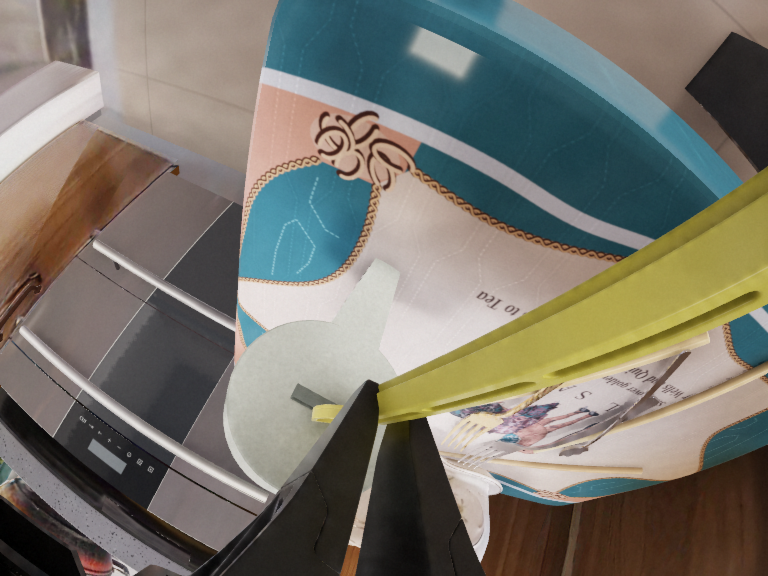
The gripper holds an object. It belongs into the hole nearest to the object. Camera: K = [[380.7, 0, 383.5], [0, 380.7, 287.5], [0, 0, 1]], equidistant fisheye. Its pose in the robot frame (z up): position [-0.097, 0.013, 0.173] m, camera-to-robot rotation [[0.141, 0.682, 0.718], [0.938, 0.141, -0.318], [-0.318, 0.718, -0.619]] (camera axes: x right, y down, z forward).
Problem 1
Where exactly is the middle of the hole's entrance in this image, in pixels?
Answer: (323, 406)
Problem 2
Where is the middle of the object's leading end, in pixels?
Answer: (337, 419)
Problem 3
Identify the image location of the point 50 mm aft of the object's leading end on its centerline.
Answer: (391, 404)
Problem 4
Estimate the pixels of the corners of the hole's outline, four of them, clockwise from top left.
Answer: (297, 382), (355, 413), (348, 429), (289, 398)
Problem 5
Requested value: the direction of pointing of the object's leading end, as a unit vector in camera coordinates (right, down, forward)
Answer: [-0.38, 0.39, 0.84]
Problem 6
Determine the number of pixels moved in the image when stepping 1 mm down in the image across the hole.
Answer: 2.5
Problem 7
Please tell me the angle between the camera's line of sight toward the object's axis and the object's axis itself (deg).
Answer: 16°
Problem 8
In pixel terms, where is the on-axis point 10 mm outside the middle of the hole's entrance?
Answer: (330, 400)
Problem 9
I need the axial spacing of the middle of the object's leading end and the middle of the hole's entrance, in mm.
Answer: 2 mm
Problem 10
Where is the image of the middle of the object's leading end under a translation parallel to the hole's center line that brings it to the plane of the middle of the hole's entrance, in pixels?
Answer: (336, 420)
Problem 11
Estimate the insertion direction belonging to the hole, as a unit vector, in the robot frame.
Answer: [0.82, -0.57, 0.00]
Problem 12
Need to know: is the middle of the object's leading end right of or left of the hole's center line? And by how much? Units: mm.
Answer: right, 5 mm
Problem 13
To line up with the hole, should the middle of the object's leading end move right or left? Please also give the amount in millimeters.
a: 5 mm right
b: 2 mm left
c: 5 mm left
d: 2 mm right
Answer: c
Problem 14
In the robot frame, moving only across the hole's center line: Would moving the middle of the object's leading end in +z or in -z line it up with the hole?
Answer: -z
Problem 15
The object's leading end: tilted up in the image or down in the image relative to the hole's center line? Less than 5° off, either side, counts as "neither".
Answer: up
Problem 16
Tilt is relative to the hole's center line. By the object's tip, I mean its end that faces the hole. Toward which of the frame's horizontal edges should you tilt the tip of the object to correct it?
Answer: Toward the bottom edge
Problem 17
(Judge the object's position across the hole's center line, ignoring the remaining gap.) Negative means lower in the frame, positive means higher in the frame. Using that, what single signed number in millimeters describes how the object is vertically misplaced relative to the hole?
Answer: -5 mm
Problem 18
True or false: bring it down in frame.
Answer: False
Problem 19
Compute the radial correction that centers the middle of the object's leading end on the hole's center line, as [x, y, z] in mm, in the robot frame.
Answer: [-3.9, -5.6, -2.7]
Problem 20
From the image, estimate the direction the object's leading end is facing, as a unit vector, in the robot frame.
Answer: [0.81, -0.57, -0.12]
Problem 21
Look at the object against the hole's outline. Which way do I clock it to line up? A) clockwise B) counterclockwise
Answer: A
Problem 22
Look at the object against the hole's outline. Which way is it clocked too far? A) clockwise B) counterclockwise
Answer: B
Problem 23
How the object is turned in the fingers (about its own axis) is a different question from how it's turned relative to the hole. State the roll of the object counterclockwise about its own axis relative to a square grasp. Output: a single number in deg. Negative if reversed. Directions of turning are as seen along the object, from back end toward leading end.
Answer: 14
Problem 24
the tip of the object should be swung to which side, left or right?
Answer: left
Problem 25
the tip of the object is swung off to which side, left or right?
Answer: right
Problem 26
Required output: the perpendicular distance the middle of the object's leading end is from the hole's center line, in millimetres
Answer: 7 mm
